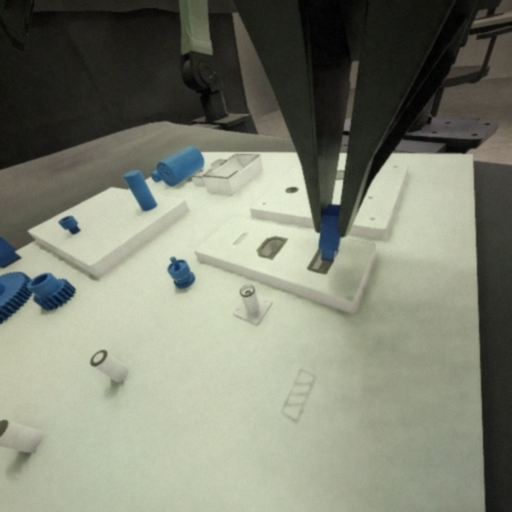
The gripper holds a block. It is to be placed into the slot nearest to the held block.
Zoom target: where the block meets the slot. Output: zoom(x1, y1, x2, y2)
zoom(260, 180, 390, 310)
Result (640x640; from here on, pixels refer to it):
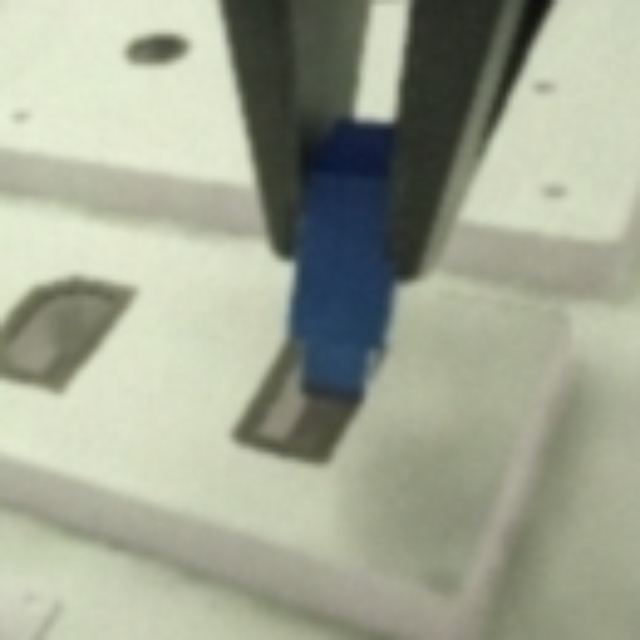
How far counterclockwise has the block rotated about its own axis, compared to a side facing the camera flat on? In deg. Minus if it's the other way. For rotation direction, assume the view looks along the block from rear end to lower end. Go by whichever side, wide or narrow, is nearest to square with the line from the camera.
-7
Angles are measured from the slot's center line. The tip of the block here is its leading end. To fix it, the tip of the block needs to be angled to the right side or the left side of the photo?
It needs to be angled to the right side.
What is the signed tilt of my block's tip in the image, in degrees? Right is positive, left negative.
-3°
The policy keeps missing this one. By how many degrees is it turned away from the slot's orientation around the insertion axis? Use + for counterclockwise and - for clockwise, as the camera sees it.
9°
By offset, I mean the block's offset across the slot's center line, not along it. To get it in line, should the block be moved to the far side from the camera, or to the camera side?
To the far side from the camera, 7.4 mm.
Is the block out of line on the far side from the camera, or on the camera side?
On the camera side, 7.4 mm.
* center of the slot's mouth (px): (311,389)
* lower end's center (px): (347,343)
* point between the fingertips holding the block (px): (355,268)
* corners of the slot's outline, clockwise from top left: (310,335), (367,347), (313,448), (253,432)
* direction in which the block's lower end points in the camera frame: [0.15, 0.71, 0.69]
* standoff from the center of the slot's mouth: 14.0 mm
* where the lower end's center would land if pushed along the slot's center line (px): (344,432)
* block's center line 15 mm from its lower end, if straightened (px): (351,233)
